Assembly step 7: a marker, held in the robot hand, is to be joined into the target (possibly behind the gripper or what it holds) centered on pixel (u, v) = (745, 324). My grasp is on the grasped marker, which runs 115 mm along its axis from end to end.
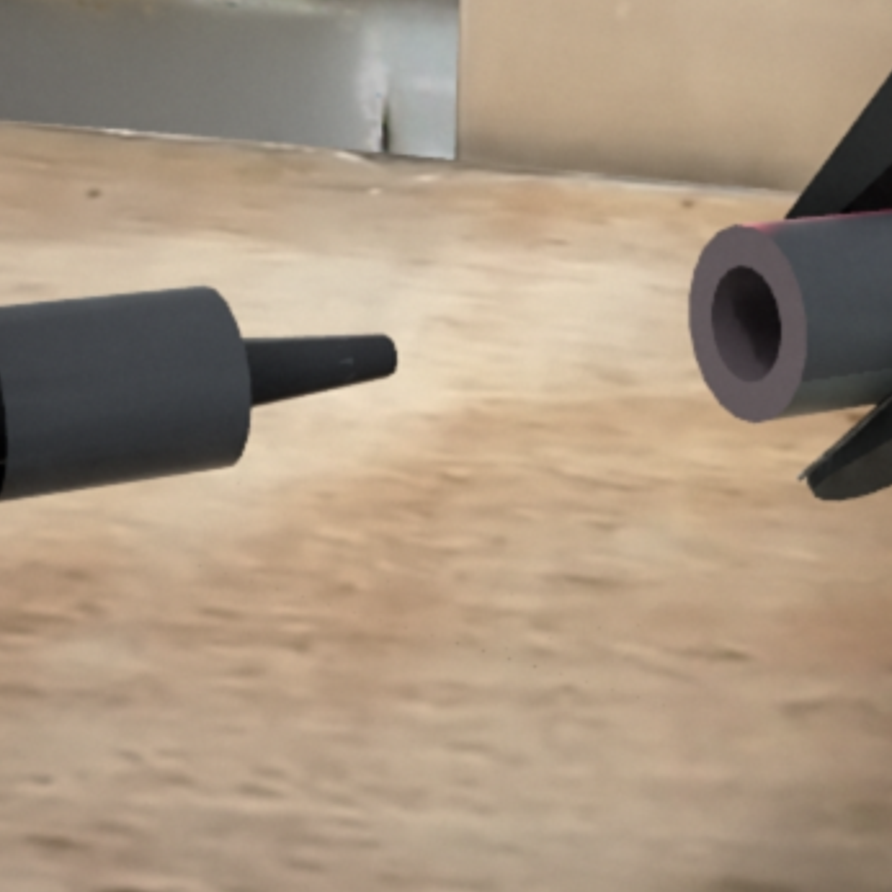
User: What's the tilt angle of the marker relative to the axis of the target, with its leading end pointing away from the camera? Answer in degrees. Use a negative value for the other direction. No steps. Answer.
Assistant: -1
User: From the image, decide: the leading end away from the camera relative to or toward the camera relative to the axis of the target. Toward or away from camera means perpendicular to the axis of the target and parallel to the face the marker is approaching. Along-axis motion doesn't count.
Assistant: Toward
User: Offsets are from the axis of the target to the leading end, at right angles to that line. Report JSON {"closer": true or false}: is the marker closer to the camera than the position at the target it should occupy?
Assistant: {"closer": true}
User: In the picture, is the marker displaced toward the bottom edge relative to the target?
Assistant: No
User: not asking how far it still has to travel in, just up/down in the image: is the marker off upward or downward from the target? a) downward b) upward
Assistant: b
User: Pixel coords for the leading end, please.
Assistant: (390, 355)
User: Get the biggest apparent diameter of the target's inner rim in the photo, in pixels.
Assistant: 117 px
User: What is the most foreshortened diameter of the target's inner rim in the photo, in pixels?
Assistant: 68 px
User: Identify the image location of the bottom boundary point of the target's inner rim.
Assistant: (752, 382)
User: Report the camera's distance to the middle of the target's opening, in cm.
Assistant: 16.6 cm
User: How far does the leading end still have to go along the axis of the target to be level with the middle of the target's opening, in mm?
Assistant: 32.6 mm
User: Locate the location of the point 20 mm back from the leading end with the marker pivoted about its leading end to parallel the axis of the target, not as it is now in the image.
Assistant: (98, 390)
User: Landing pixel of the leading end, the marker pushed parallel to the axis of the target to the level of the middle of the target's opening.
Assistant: (778, 307)
